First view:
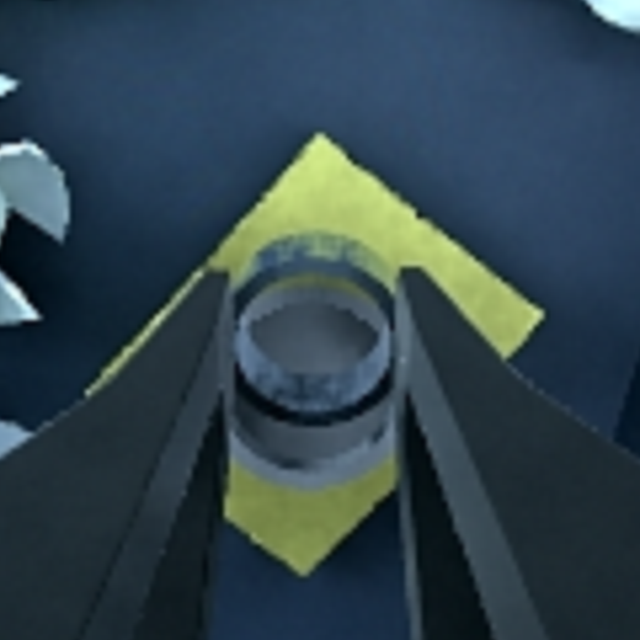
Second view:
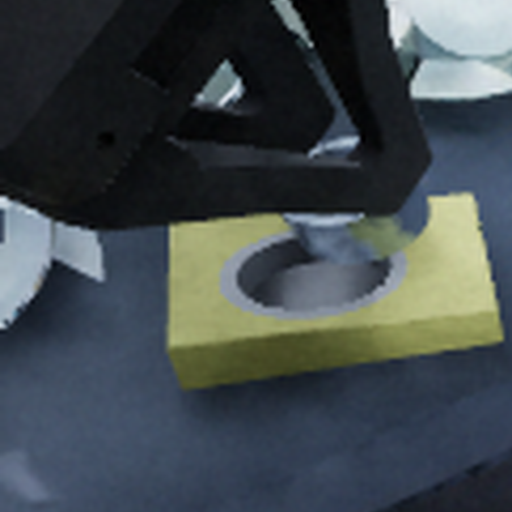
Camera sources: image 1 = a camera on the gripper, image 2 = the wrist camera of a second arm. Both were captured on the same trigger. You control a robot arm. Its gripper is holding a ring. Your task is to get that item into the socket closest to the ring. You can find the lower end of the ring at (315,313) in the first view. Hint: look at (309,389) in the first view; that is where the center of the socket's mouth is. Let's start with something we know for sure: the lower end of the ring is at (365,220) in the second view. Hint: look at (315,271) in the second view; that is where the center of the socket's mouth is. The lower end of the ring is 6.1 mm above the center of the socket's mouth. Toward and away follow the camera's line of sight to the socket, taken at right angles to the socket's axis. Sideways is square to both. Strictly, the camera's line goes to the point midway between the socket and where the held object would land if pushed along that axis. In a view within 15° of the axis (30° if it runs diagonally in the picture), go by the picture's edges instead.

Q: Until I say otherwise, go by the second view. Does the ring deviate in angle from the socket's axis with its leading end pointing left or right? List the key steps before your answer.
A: Leading end at (365,220)
10 mm back along its center line: (343,184)
If it were straight, that would be at (354,177)
The difference has a component of 12.6 px left
At about 6.14 px/mm, that's 12.6 / 6.14 = 2.1 mm
Its back end leans asin(2.1 / 10) = 12° that way, so its leading end points right
Answer: right
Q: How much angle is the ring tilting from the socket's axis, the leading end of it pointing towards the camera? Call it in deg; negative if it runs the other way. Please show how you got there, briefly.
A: If it were straight, the ring would be seen about 57° from end-on
It's seen about 49° from end-on
Its back end leans 57 - 49 = 8° closer to the camera, so its leading end points farther from the camera
Answer: -8
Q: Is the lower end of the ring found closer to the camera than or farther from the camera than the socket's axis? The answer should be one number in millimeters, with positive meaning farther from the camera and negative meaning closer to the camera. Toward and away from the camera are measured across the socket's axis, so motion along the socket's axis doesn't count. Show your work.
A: Leading end at (365,220), socket at (315,271)
Gap along the axis ≈ 6.1 mm
Pushed straight in, it lands at (371,245)
Its miss has a component of 18.2 px farther from the camera
Scale that way ≈ 2.92 px/mm
Offset = 18.2 / 2.92 = 6.2 mm
Answer: 6.2
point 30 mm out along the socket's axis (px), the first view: (300,439)
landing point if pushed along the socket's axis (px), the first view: (316,308)
